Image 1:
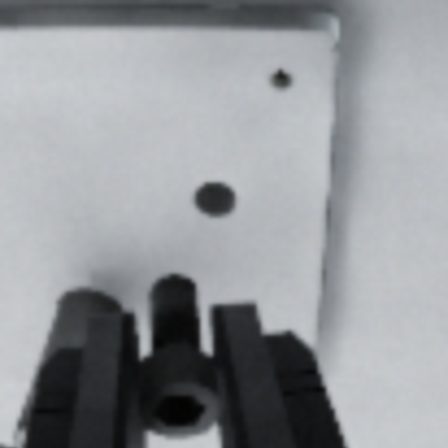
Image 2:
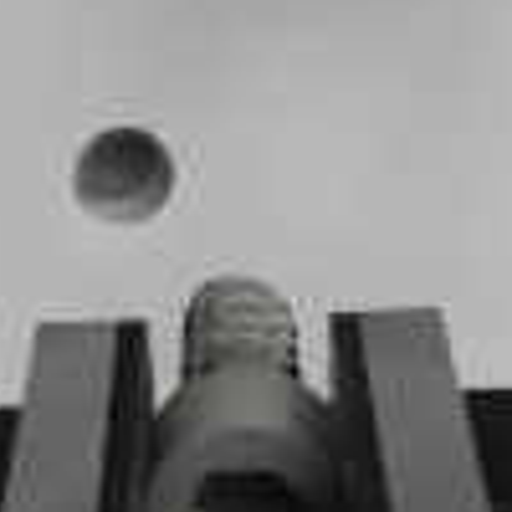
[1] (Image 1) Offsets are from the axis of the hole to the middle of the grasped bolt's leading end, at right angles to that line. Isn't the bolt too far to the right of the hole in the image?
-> No
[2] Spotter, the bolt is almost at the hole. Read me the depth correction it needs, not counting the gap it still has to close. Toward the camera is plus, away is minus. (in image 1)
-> -3.5 mm
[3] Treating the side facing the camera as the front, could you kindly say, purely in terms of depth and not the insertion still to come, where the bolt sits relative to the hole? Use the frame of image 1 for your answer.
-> In front of it
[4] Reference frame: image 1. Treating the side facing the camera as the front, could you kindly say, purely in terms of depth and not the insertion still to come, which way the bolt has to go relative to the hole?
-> Toward the back
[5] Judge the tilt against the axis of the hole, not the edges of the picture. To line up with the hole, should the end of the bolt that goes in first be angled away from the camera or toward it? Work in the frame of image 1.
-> toward
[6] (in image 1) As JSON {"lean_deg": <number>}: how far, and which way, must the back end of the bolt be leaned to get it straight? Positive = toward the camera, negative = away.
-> {"lean_deg": -8}
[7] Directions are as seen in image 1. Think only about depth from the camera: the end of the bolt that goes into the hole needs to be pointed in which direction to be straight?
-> Toward the camera
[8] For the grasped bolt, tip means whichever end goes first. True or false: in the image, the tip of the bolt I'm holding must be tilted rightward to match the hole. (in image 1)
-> True
